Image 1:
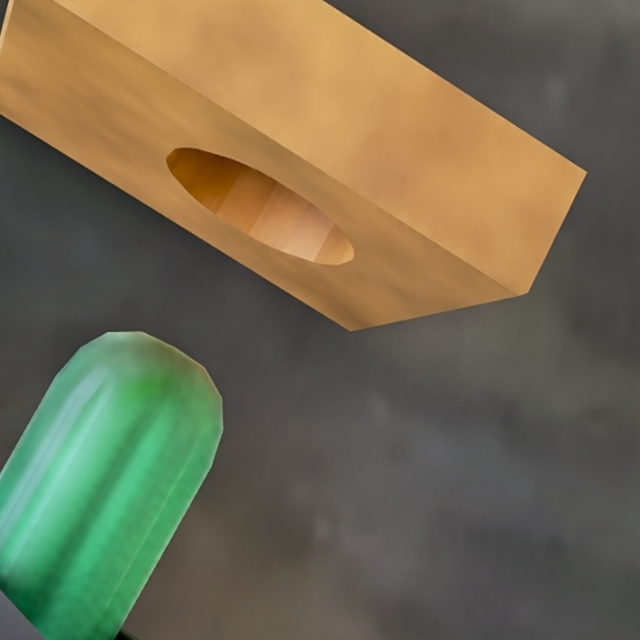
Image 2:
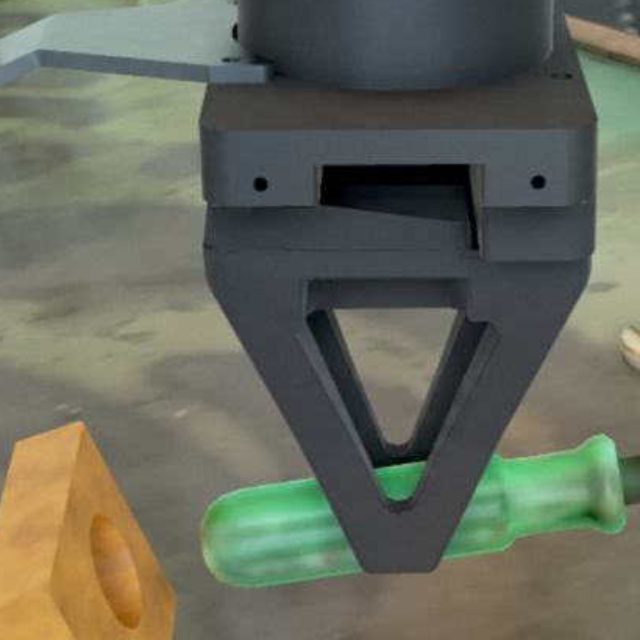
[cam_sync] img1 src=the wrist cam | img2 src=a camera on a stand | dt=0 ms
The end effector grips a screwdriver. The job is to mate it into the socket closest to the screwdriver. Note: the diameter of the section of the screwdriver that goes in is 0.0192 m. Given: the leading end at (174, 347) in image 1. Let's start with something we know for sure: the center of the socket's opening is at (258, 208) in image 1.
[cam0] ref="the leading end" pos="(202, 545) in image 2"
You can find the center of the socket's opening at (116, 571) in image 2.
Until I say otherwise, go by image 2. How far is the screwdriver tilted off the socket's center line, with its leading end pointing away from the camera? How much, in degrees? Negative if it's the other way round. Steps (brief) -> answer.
If it were straight, the screwdriver would be seen about 74° from end-on
It's seen about 82° from end-on
Its rear end leans 82 - 74 = 8° away from the camera, so its leading end points toward the camera
Answer: -8
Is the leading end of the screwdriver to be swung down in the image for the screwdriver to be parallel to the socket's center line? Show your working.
Leading end at (202, 545)
50 mm back along its center line: (453, 507)
If it were straight, that would be at (440, 467)
The difference has a component of 42.2 px down in the image
At about 5.13 px/mm, that's 42.2 / 5.13 = 8.2 mm
Its rear end leans asin(8.2 / 50) = 9° that way, so its leading end points up in the image
Answer: Yes
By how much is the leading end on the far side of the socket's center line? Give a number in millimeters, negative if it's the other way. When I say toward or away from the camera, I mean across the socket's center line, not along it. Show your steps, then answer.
Image 2: leading end at (202, 545), socket at (116, 571)
Image 1: leading end at (174, 347), socket at (258, 208)
Let g be the gap along the axis, d the offset away from image 2's camera, and s the offset downward in image 2
s ≈ 0.3 mm
In image 2 it looks 17.4 mm out along the axis: 0.95 g + 0.32 d = 17.4
In image 1 it looks -0.4 mm across the axis (right is positive): 0.75 d - 0.66 s = -0.4
Solving: g = 18.4 mm, d = -0.3 mm
Answer: -0.3
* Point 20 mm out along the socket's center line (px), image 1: (171, 361)
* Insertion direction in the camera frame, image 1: [0.49, -0.83, 0.26]
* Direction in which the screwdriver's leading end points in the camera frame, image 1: [0.49, -0.87, 0.04]
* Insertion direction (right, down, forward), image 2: [-0.94, 0.31, 0.13]
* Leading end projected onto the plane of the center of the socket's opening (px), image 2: (116, 573)
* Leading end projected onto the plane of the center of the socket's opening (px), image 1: (254, 206)
